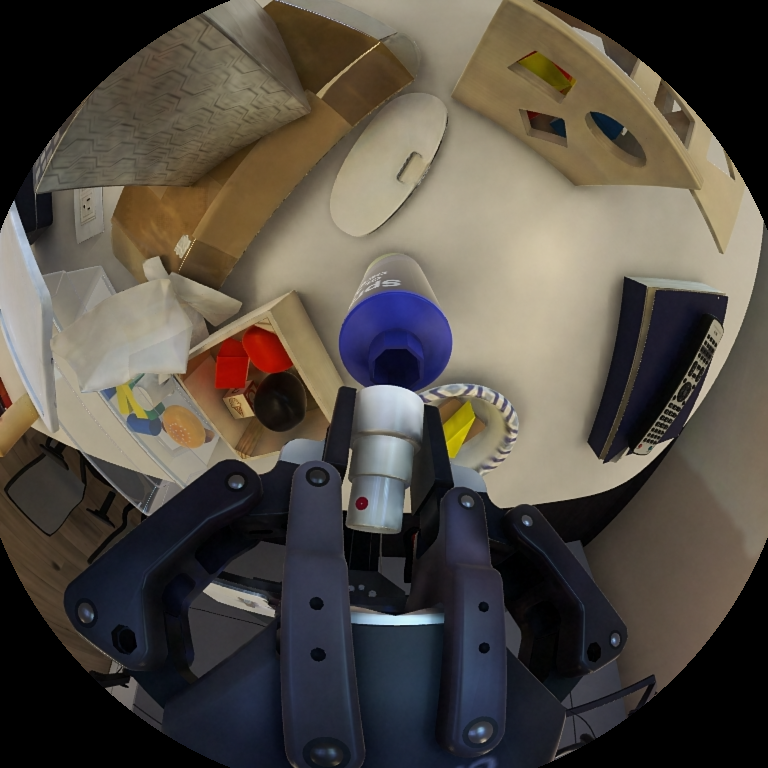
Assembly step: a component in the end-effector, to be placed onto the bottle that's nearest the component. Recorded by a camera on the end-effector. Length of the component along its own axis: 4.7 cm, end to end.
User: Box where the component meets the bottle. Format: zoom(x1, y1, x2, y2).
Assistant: zoom(240, 270, 520, 550)
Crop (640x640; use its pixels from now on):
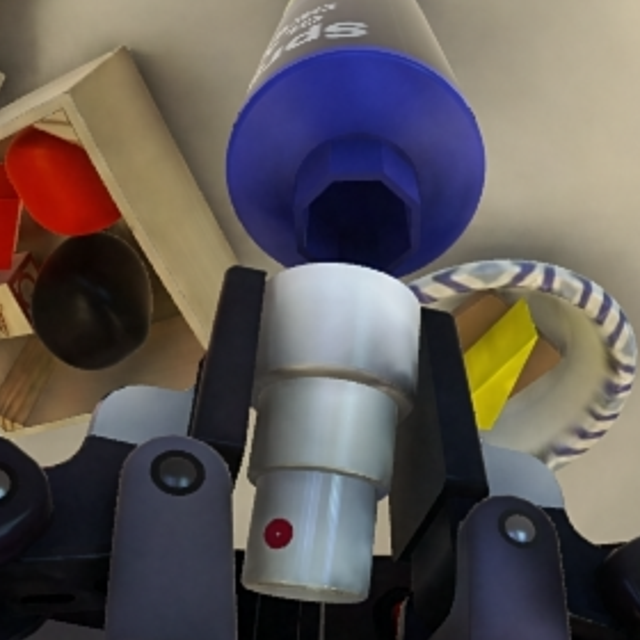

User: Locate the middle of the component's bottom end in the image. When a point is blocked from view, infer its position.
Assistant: (339, 308)

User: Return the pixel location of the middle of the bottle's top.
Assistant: (358, 229)

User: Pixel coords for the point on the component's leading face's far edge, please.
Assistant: (342, 347)

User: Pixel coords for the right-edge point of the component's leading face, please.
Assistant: (421, 314)

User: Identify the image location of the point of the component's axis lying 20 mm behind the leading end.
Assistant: (327, 420)

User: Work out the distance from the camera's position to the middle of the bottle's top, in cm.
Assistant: 10.8 cm

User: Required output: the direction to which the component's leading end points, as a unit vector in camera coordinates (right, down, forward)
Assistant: [0.10, -0.81, 0.58]

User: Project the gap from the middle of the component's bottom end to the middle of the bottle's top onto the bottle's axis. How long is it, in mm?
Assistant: 6.7 mm

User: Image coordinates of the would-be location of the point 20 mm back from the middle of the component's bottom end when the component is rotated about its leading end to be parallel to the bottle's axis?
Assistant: (337, 392)

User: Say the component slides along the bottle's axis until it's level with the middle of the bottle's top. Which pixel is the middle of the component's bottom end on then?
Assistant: (339, 286)

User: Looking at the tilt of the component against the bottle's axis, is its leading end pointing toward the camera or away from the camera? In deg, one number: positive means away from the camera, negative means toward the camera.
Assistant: -22

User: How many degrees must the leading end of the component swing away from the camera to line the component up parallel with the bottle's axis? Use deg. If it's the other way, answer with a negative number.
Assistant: 22

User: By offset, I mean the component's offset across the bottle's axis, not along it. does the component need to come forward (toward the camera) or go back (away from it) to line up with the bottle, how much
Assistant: forward, 11.3 mm

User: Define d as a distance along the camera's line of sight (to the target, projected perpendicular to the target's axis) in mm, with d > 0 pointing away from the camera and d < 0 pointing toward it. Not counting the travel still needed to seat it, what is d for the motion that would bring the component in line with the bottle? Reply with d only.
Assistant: -11.3
